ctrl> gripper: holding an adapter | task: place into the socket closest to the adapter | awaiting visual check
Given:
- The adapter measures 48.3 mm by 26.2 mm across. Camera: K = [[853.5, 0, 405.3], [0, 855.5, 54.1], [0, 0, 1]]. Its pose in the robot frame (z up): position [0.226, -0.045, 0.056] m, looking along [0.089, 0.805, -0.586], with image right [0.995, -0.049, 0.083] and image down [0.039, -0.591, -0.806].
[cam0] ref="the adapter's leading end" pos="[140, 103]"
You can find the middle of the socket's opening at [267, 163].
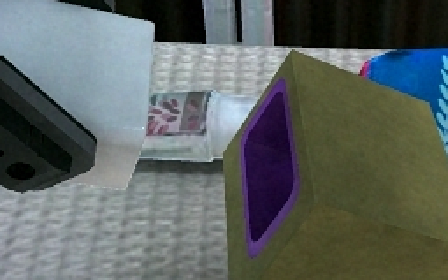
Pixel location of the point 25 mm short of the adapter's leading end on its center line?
[48, 86]

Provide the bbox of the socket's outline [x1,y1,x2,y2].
[243, 84, 296, 249]

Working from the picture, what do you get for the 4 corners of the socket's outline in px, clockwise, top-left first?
[281, 84], [296, 189], [251, 249], [243, 141]

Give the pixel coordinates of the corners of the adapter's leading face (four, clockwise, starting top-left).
[156, 15], [147, 137], [123, 198], [135, 75]

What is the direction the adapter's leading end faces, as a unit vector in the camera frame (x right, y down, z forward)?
[0.89, 0.21, 0.40]

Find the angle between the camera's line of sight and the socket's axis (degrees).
68°

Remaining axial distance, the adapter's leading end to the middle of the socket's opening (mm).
49 mm

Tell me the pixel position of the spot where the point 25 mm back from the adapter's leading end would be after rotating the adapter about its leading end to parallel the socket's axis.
[52, 74]

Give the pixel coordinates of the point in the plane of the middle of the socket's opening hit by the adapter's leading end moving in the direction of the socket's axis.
[290, 152]

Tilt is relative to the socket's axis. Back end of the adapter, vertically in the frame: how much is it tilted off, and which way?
8°, down

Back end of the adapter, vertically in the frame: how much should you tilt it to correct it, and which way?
8°, up

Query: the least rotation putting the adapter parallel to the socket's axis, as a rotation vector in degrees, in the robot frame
[-2, 9, -1]

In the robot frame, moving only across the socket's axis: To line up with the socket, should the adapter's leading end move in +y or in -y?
+y

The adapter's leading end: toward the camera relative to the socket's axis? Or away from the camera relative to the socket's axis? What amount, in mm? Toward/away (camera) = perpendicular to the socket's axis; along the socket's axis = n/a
toward, 15 mm

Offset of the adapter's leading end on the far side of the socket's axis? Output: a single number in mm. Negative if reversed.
-15

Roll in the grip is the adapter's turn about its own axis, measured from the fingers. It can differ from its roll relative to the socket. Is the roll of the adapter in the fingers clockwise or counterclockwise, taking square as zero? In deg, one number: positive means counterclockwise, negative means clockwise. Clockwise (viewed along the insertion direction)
0

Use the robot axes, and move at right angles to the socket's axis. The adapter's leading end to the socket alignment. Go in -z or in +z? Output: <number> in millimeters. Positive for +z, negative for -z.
-12

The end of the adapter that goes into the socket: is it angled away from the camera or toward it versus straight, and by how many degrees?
Toward the camera, 5°

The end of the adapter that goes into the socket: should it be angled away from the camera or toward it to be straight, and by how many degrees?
Away from the camera, 5°

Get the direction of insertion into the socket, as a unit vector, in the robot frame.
[0.87, 0.13, -0.48]

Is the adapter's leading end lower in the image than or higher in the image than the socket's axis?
higher

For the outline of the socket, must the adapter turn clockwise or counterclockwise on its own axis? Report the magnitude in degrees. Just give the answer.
counterclockwise, 7°

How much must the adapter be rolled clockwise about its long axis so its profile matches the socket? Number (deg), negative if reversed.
-7
